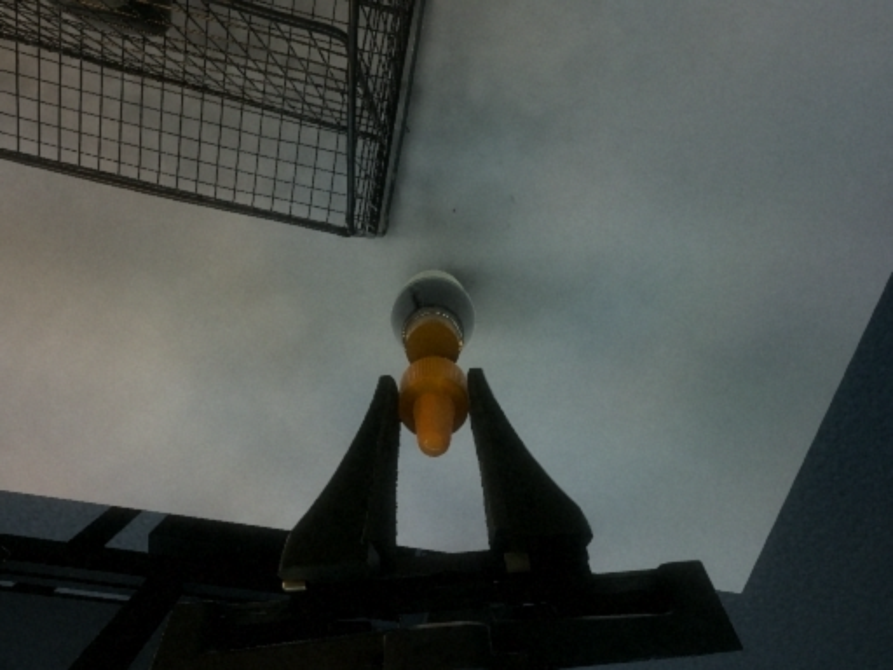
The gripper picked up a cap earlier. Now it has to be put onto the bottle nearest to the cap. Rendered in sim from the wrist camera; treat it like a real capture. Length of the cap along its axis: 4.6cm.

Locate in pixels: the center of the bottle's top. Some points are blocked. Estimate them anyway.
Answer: (432, 349)
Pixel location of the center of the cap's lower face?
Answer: (433, 387)
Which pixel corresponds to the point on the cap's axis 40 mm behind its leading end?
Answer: (434, 438)
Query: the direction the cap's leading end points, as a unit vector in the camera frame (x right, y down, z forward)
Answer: [-0.04, -0.32, 0.95]
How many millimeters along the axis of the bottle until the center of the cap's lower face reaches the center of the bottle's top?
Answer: Can't tell exactly at this size: roughly 0 to 15 mm. A closer look would help.
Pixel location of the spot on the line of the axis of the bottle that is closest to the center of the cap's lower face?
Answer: (432, 352)
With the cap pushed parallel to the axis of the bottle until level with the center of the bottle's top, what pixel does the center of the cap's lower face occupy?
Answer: (433, 383)
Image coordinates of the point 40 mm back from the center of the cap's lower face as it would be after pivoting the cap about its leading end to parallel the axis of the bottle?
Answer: (433, 430)
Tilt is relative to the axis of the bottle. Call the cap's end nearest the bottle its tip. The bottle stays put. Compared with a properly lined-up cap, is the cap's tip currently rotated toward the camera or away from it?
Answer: The tip is rotated 5° toward the camera.
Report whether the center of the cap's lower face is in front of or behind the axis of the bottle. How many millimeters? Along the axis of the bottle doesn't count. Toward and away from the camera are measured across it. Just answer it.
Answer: behind, 17 mm
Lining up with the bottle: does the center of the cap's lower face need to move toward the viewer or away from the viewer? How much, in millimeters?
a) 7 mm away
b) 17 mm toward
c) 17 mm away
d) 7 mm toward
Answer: b
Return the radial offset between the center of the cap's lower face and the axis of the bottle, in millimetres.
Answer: 17 mm
